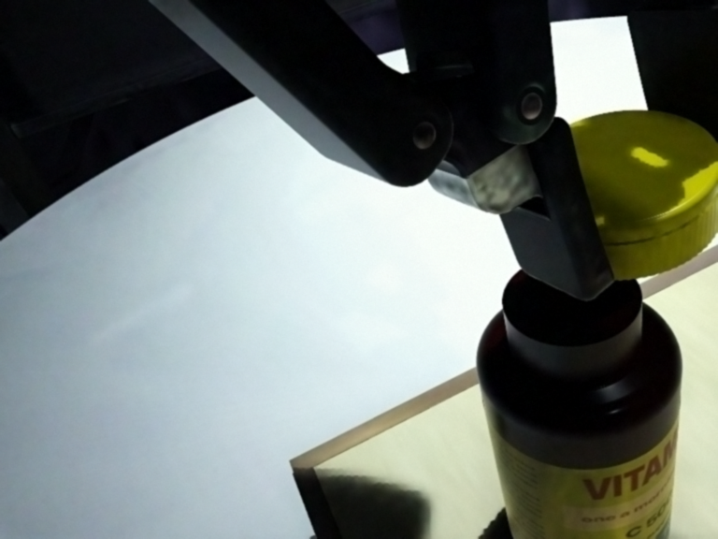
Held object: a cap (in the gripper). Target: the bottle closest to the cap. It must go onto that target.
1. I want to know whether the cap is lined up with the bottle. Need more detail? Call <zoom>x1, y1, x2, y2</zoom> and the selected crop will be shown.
<zoom>338, 10, 718, 390</zoom>
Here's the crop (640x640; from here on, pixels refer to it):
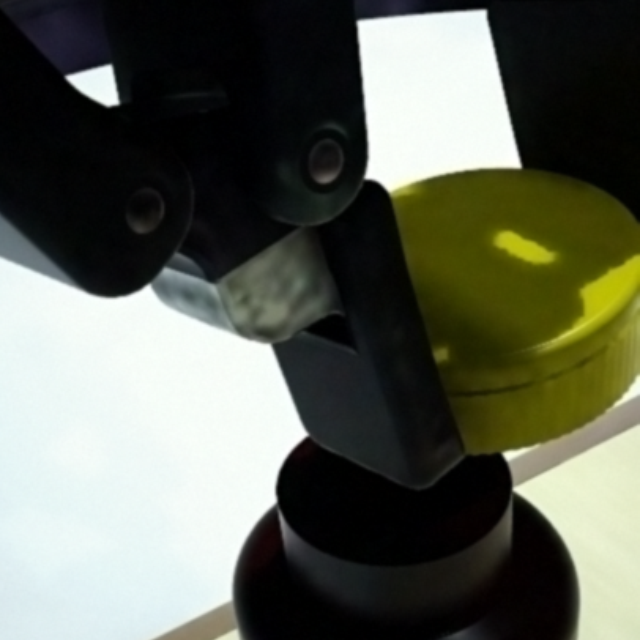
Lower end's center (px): (474, 344)
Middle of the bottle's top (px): (389, 482)
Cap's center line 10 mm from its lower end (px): (469, 285)
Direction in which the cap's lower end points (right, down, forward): [0.32, 0.69, 0.65]
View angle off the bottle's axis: 46°
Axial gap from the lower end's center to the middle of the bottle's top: 19.5 mm
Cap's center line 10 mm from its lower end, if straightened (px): (474, 280)
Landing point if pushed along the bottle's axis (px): (475, 453)
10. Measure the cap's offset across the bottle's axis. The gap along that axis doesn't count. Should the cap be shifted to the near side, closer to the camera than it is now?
Yes
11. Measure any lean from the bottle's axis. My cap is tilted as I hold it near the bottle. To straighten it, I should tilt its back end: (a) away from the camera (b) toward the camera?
a
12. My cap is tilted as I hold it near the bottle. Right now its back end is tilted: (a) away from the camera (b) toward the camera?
b
